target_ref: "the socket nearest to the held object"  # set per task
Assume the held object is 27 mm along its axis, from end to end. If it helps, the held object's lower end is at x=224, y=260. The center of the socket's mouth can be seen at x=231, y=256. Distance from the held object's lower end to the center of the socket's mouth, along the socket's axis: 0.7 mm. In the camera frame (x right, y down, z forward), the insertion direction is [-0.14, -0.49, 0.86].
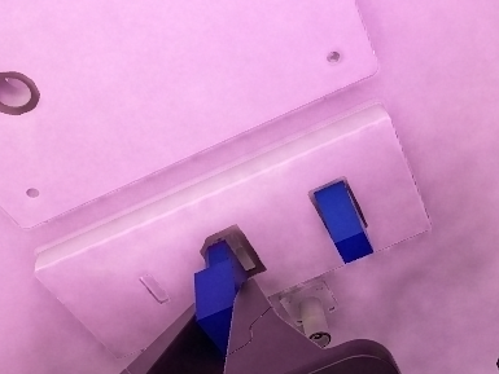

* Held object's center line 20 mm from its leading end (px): x=230, y=313
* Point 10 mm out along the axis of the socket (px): x=234, y=281
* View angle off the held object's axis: 47°
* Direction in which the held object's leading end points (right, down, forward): [-0.14, -0.49, 0.86]
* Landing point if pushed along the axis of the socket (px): x=224, y=259

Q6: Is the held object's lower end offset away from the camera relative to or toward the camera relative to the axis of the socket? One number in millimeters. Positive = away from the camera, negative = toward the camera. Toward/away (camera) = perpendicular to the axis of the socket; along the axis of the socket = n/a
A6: 0.5
